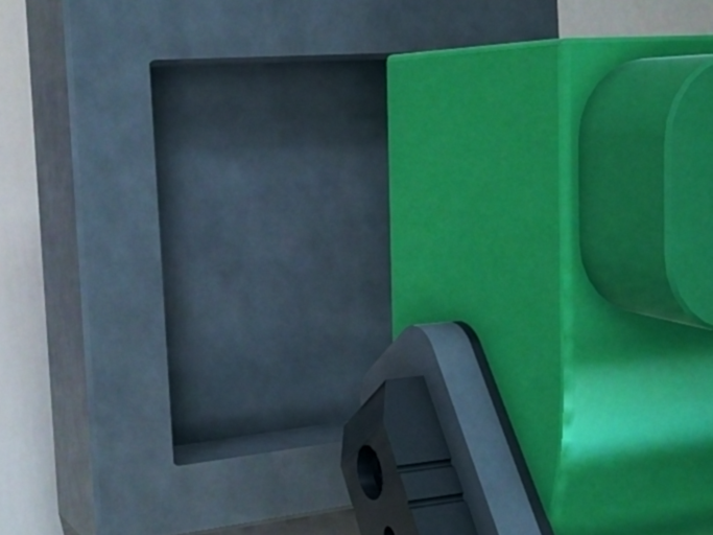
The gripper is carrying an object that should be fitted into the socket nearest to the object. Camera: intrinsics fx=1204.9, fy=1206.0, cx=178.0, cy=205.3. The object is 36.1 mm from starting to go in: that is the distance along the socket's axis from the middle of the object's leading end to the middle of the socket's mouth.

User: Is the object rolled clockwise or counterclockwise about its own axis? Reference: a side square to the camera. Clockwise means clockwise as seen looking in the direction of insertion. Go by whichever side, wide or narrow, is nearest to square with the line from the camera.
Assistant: counterclockwise
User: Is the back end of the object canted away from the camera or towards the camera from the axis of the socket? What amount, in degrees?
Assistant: 1° towards
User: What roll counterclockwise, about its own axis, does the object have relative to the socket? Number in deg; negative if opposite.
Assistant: 0
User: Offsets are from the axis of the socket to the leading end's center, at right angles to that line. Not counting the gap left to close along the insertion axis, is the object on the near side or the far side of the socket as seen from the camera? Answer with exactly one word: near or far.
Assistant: far
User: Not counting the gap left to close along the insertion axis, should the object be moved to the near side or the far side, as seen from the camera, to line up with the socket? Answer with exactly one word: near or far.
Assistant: near
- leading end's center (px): (584,270)
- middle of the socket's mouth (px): (342,248)
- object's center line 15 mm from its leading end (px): (656,284)
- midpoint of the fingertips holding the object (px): (640,339)
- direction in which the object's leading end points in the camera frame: [-0.32, -0.07, 0.95]
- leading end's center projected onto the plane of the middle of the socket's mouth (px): (445,256)
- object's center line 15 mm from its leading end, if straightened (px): (659,278)
